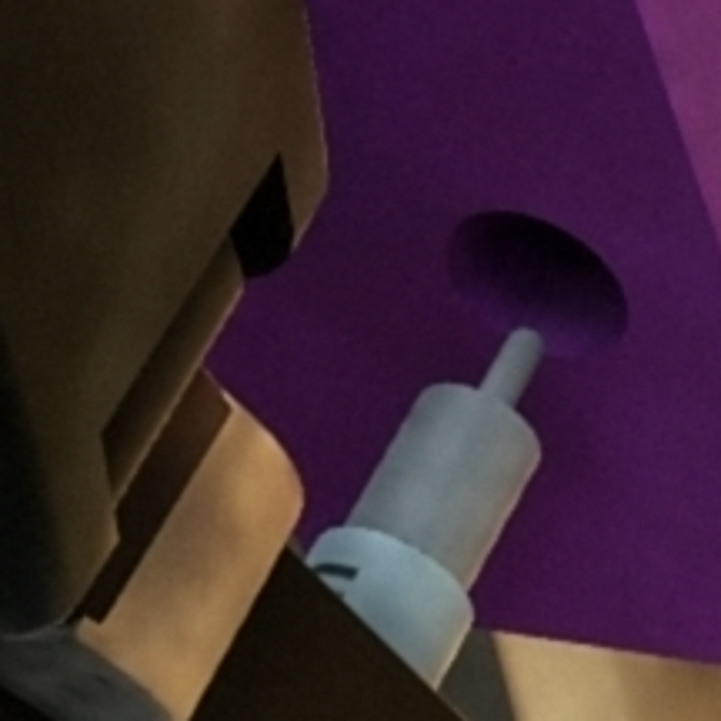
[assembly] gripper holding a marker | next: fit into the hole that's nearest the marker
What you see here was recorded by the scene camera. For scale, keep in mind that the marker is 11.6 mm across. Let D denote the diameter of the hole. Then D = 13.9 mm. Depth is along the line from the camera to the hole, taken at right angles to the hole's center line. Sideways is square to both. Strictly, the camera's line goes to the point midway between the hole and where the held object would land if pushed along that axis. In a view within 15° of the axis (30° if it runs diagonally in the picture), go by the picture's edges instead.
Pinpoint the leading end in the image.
(532, 333)
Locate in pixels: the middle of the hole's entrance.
(536, 286)
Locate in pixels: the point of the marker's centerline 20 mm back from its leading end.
(408, 553)
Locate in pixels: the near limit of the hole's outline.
(567, 231)
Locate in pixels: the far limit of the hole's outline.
(507, 337)
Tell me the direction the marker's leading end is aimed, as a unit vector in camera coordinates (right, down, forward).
[0.40, -0.79, 0.46]
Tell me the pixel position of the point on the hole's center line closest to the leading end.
(525, 304)
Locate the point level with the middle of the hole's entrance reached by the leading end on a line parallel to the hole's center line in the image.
(543, 314)
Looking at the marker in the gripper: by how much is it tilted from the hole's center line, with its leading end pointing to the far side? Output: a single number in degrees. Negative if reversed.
-3
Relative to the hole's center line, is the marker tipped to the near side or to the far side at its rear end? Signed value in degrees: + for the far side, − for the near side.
3
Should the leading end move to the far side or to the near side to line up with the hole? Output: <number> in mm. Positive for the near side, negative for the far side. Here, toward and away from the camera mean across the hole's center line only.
2
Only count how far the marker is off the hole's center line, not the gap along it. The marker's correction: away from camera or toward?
Toward the camera.
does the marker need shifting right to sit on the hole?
no
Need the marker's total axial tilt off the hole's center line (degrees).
3°
